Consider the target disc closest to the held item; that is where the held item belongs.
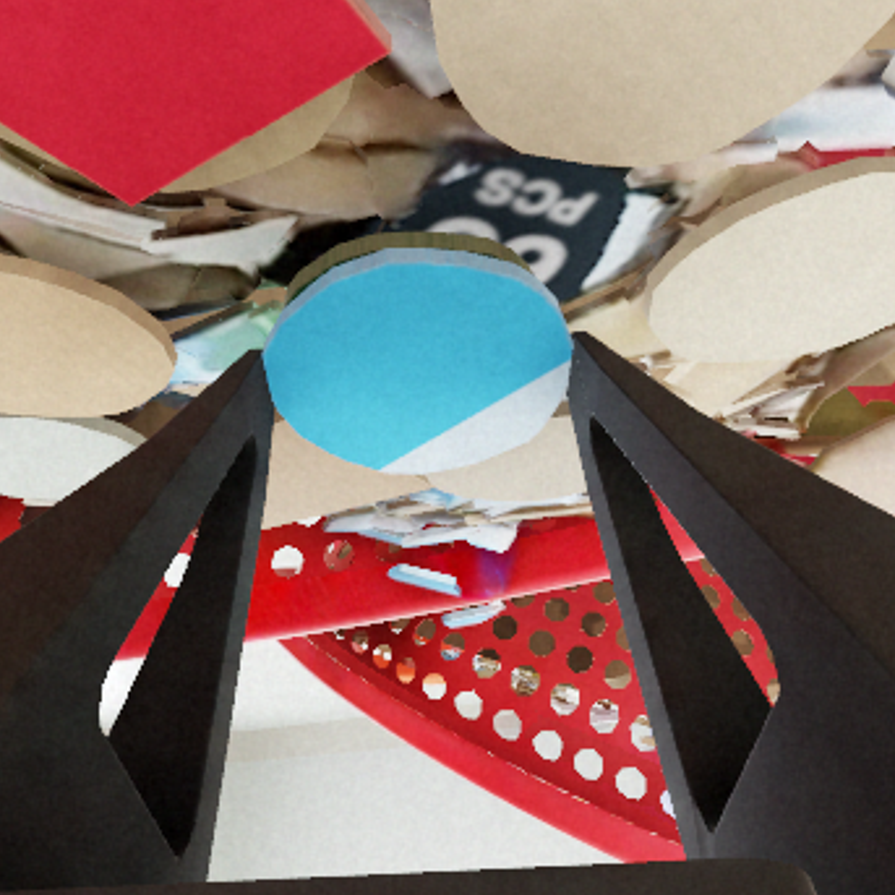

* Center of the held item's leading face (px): (418, 364)
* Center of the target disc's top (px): (415, 329)
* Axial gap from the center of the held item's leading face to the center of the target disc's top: 8 mm
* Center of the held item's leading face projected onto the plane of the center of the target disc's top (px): (416, 327)

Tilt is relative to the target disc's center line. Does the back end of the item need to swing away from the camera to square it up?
Yes

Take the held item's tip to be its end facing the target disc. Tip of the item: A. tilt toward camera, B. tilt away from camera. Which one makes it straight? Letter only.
A
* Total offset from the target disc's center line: 1 mm
